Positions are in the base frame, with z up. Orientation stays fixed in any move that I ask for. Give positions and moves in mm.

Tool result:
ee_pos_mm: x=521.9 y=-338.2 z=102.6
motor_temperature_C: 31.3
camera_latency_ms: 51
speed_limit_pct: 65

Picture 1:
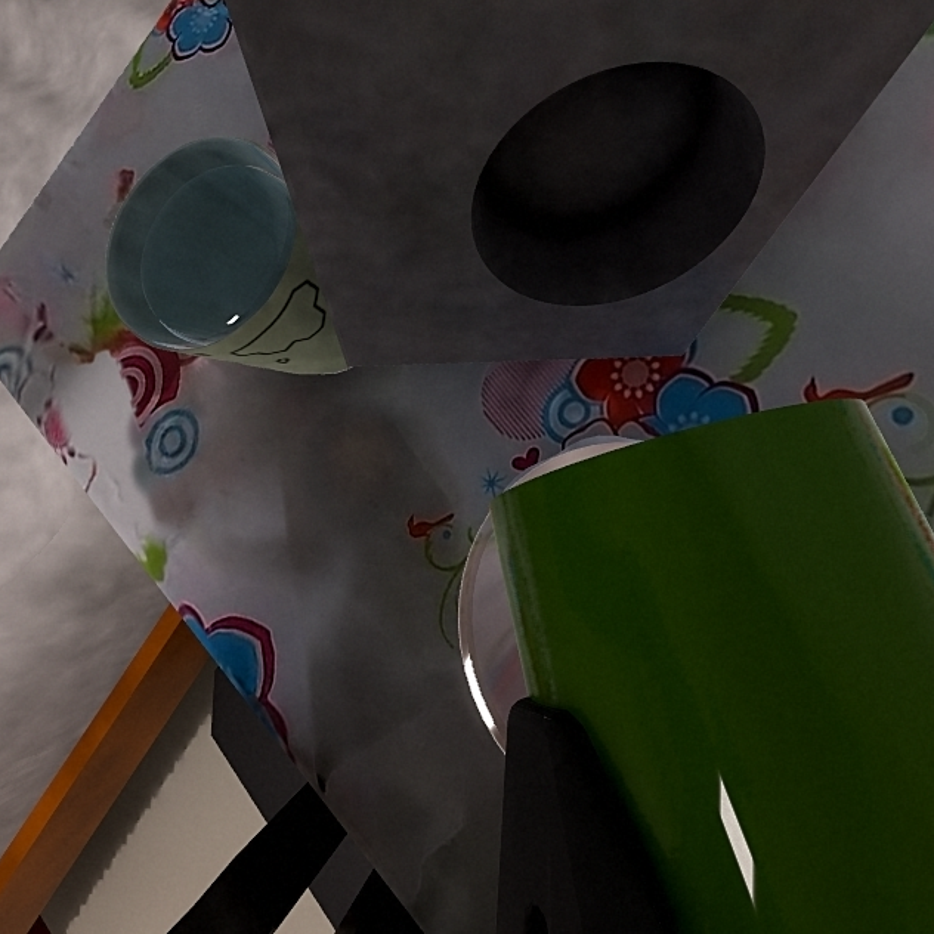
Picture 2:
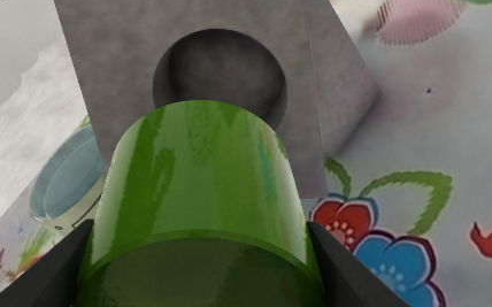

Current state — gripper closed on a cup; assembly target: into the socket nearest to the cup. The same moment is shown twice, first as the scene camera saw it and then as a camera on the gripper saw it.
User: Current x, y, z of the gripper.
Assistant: x=521.9 y=-338.2 z=102.6
